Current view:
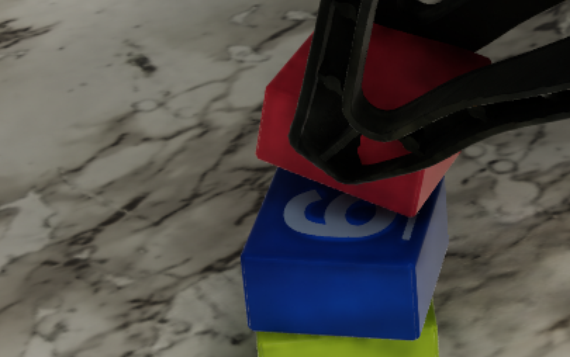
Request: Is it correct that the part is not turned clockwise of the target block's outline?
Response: No

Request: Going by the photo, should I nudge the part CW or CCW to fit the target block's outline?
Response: Nudge it 12° CCW.

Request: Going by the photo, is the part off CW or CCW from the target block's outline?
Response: It's off 12° CW.

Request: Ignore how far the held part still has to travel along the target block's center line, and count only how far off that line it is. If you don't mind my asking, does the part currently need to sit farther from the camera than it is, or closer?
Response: closer

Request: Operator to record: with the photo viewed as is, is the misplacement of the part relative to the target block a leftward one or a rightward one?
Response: Rightward

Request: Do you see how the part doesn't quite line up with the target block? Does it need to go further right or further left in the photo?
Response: It needs to go further left.

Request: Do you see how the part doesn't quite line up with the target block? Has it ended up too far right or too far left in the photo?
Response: It's ended up too far right.

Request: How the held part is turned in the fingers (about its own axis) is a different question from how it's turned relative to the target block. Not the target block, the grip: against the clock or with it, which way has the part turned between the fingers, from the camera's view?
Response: with

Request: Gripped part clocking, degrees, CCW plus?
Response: -10°

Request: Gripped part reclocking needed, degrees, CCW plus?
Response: +10°

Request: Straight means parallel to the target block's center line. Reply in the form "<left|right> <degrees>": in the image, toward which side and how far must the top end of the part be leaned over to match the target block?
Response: left 12

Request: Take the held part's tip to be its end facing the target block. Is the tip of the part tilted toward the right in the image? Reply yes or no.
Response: no

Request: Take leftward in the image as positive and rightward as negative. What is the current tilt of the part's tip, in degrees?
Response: 12°

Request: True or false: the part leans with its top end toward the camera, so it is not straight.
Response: True

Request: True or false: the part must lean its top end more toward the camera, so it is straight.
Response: False
